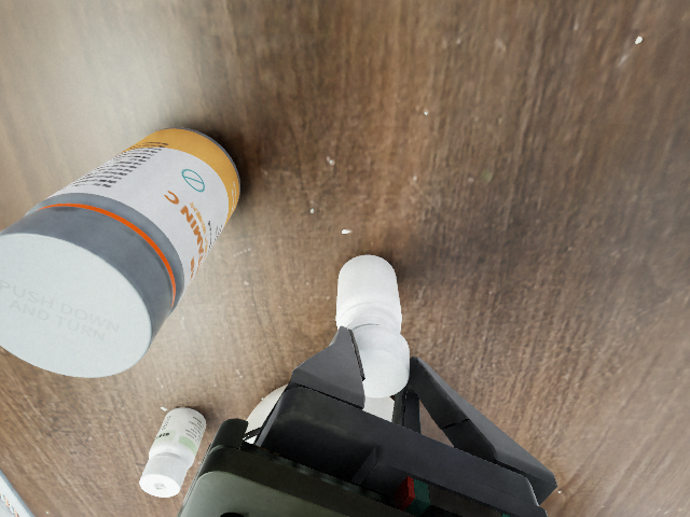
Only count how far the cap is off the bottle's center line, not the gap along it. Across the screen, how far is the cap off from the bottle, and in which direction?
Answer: 2.6 mm to the right

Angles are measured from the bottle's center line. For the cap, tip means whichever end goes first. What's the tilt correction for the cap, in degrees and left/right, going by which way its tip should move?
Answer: 5° left

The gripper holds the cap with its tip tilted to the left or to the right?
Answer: The tip is tilted to the right.

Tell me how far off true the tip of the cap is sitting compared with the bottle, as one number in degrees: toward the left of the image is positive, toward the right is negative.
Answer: -5°
